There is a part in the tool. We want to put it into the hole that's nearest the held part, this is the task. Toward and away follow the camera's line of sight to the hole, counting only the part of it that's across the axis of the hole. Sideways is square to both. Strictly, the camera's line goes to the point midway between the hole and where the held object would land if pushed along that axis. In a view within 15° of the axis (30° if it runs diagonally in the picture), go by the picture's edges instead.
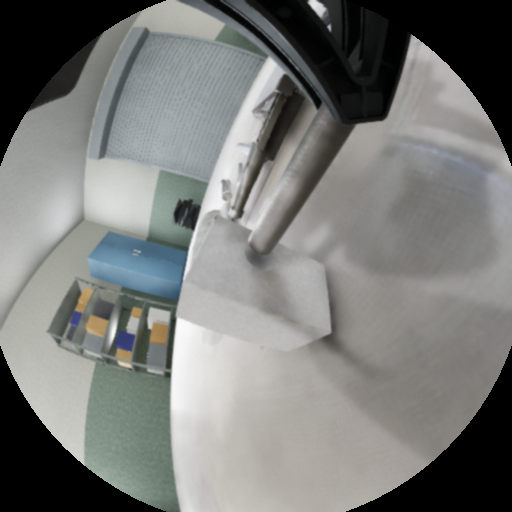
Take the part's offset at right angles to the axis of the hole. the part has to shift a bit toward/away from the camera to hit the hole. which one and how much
away, 2 mm
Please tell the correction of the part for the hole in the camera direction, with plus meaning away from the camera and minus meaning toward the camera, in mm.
+2 mm
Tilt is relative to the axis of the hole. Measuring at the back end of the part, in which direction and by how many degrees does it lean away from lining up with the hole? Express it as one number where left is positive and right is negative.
+3°
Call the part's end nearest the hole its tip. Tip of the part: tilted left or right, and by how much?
Right by 3°
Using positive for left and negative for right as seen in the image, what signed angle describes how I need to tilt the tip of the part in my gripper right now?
3°
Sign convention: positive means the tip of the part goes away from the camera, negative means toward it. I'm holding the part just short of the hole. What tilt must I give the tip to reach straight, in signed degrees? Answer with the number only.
-2
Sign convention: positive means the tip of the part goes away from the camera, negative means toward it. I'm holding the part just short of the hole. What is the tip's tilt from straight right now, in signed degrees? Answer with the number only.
2
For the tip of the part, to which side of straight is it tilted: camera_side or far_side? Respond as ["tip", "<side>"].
["tip", "far_side"]
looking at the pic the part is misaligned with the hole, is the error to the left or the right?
to the left
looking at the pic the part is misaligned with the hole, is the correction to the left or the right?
to the right
